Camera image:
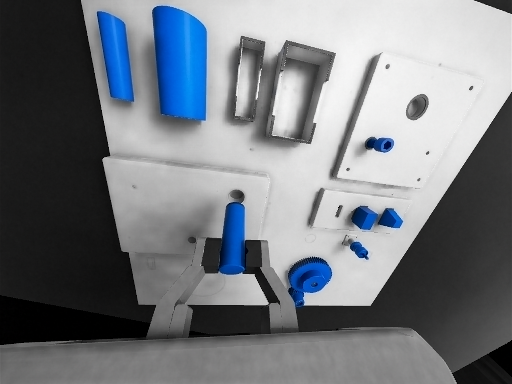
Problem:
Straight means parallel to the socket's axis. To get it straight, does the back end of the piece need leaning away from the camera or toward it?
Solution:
Toward the camera
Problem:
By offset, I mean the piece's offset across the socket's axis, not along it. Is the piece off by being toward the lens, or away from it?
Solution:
Toward the lens, 4.8 mm.
